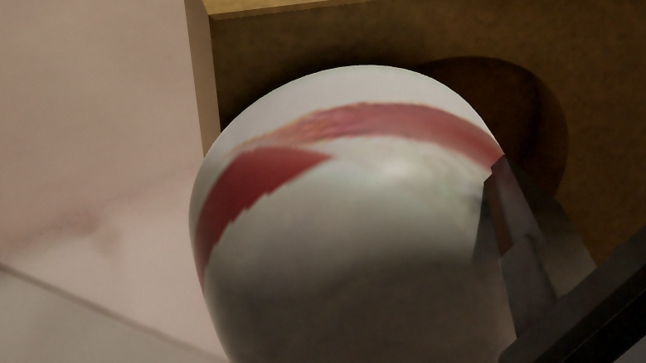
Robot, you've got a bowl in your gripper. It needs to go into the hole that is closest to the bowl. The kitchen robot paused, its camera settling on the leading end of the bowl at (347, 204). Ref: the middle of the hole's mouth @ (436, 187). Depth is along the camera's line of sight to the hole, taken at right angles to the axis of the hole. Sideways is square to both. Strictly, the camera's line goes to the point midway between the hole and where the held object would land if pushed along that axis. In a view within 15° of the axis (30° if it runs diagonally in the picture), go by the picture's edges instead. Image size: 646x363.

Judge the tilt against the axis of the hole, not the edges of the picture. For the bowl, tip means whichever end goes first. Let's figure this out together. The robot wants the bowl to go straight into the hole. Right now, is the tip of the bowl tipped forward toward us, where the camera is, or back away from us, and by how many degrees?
Back away from us, 3 degrees.

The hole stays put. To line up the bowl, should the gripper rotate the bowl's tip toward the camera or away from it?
Rotate the tip 3° toward the camera.

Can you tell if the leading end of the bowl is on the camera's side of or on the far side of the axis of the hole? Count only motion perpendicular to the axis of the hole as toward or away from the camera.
Camera's side

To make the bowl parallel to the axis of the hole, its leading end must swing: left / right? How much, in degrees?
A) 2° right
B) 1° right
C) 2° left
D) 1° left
C

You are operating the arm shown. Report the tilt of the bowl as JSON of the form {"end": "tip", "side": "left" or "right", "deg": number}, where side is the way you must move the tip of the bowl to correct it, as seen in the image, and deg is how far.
{"end": "tip", "side": "left", "deg": 2}
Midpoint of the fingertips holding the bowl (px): (393, 316)
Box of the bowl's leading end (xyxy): [188, 63, 493, 319]
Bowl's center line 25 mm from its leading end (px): (374, 269)
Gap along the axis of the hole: 8.5 mm
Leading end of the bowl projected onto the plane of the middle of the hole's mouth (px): (337, 184)
